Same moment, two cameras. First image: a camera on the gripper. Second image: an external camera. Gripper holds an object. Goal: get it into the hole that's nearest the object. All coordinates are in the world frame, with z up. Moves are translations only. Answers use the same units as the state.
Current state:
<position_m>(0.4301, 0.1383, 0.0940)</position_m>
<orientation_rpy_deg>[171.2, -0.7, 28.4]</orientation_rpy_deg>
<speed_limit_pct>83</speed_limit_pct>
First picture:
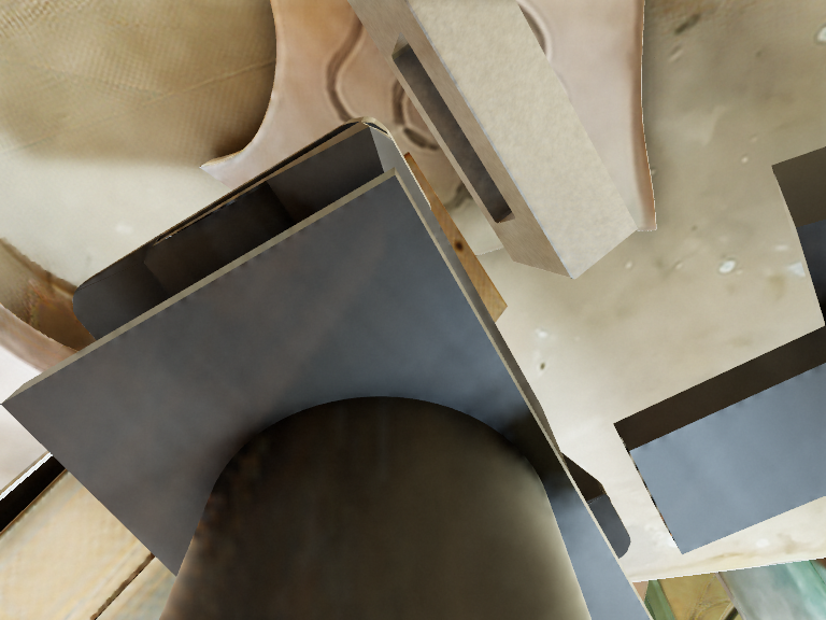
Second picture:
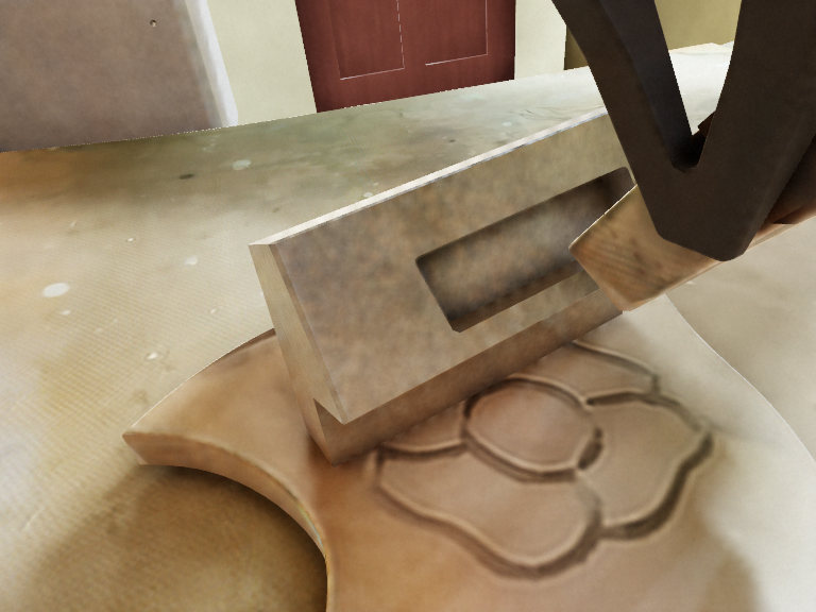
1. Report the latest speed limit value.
83%

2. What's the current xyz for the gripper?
(0.4301, 0.1383, 0.0940)
